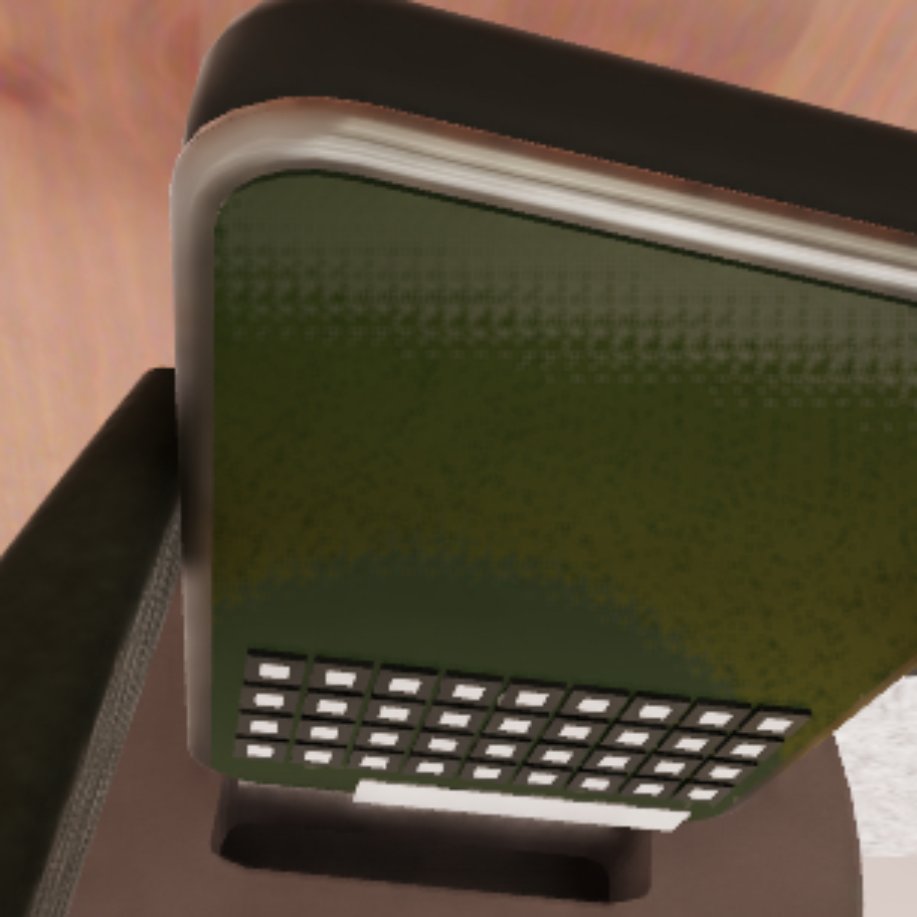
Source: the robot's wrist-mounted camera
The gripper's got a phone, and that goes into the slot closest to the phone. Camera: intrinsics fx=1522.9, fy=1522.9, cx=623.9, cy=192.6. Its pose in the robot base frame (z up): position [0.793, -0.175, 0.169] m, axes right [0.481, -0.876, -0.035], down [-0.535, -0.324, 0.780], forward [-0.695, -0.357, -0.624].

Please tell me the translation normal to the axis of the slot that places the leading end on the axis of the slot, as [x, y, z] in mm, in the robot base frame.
[0.4, -1.3, -6.4]
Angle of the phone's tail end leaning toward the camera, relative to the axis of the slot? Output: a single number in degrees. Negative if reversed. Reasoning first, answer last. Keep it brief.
Leading end at (471, 757)
50 mm back along its center line: (560, 565)
If it were straight, that would be at (552, 553)
The difference has a component of 8.4 px toward the camera
At about 11.79 px/mm, that's 8.4 / 11.79 = 0.7 mm
Its tail end leans asin(0.7 / 50) = 1° that way, so its leading end points away from the camera
Answer: 1
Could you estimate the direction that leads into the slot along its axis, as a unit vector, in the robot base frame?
[-0.96, -0.29, 0.00]
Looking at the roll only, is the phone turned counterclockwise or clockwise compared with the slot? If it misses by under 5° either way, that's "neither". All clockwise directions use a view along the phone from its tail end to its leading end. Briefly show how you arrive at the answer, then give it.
Across its leading end, its midline runs from (239, 735) to (693, 778)
Matched to the slot, that would run from (239, 731) to (693, 783)
So it's rolled about 1° counterclockwise
Answer: neither
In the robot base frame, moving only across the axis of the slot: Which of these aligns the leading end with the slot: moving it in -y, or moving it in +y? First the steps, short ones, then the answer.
Move right ≈ -0.4 mm, along [0.28, -0.92, 0.28]
Move away from the camera ≈ 6.5 mm, along [0.08, -0.27, -0.96]
y: -0.4 × -0.92 + 6.5 × -0.27 = -1.4 mm
Answer: -y
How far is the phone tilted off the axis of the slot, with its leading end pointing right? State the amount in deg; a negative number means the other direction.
-1
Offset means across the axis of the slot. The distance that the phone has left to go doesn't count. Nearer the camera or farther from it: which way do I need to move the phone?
Farther from it.
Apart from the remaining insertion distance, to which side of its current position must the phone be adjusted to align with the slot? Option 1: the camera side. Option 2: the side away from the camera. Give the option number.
2
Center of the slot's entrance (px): (438, 831)
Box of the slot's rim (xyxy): [214, 760, 651, 903]
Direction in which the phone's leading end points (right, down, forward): [-0.22, 0.59, 0.78]
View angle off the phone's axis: 18°
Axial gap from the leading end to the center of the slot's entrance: 50.3 mm
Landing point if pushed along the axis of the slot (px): (421, 882)
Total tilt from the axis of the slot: 1°
